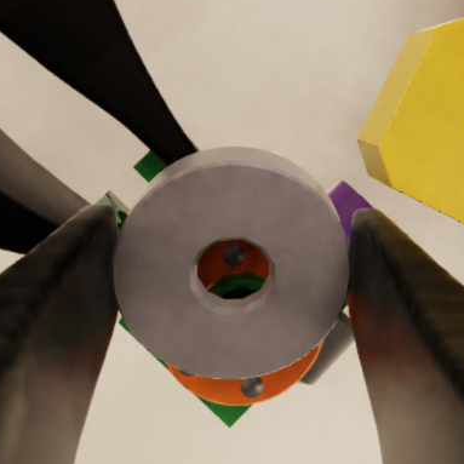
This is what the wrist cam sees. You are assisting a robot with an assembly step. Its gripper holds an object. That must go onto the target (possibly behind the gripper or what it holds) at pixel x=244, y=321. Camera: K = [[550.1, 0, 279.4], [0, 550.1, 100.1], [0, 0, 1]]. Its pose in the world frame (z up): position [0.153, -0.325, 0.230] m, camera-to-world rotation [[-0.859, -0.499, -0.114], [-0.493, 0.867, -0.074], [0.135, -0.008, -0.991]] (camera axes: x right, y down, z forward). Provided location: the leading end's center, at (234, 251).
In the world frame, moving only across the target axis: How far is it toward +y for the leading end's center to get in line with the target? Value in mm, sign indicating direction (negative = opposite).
15

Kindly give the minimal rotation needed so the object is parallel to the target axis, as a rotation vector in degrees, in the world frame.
[13, 2, 0]

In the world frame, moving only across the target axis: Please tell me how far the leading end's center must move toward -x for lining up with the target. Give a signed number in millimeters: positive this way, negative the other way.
12

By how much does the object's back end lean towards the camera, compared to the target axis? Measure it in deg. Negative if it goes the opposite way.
-12

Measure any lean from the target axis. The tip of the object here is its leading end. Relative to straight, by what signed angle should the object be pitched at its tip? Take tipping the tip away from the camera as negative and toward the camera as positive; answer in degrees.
-12°

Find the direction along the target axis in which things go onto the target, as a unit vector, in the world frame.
[0.00, 0.00, -1.00]

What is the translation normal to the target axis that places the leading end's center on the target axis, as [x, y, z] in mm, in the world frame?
[-11.6, 14.8, 0.0]

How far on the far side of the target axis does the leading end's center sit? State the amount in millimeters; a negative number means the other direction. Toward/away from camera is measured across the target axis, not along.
-19

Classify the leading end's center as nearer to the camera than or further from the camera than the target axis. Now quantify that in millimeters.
19 mm nearer

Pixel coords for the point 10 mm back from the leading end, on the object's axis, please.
(232, 275)

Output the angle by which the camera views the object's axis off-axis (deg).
28

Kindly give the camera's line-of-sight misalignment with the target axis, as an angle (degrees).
22

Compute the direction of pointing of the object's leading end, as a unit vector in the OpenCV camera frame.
[-0.06, -0.21, 0.98]

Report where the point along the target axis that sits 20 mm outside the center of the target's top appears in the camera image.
(251, 362)

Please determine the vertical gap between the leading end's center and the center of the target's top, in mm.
9

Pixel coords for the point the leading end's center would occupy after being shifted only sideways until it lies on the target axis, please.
(246, 337)

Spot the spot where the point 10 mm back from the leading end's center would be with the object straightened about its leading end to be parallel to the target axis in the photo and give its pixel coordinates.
(236, 264)
